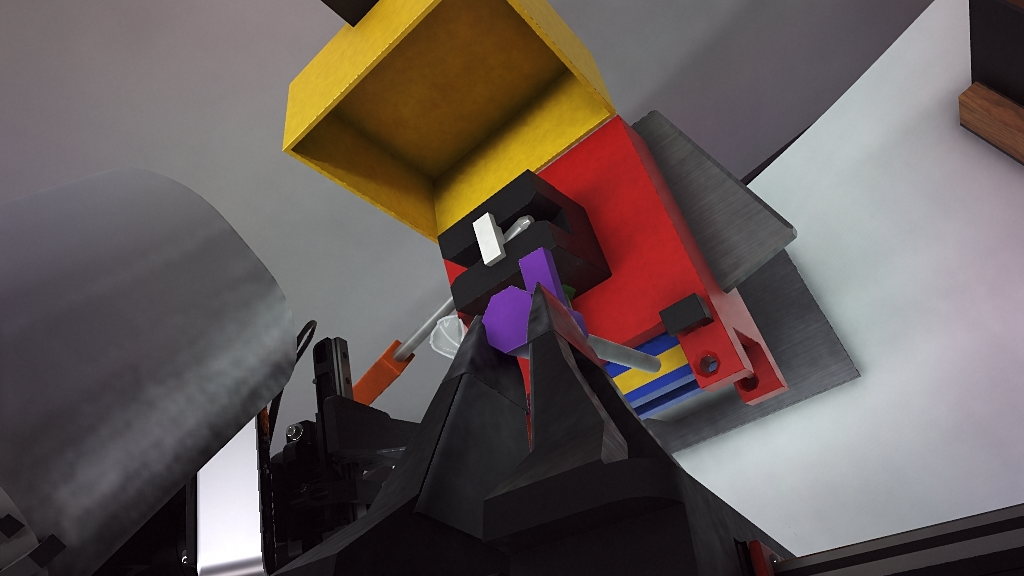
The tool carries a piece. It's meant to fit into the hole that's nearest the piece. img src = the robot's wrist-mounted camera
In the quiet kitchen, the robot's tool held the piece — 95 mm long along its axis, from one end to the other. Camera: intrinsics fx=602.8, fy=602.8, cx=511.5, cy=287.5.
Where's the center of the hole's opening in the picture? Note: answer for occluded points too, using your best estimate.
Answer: (706, 363)
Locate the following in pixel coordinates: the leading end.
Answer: (658, 366)
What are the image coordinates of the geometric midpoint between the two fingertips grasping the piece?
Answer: (524, 301)
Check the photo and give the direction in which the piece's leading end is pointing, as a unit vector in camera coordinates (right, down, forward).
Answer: [0.58, 0.23, 0.78]
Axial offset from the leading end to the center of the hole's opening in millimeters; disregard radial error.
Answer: 43 mm
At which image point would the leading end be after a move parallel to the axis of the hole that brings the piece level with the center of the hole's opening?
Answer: (700, 381)
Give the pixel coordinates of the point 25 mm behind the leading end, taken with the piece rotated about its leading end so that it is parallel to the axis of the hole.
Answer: (628, 356)
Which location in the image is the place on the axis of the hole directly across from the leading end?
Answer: (665, 346)
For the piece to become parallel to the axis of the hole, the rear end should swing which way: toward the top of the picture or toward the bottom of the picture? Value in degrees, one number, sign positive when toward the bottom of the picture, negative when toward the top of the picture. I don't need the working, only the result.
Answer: -1
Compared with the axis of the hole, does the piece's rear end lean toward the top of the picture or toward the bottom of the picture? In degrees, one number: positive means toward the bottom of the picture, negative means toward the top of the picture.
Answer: 1
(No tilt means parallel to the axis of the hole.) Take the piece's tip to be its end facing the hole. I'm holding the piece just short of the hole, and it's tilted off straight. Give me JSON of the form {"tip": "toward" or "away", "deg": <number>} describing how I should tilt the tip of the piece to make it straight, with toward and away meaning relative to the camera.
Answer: {"tip": "toward", "deg": 2}
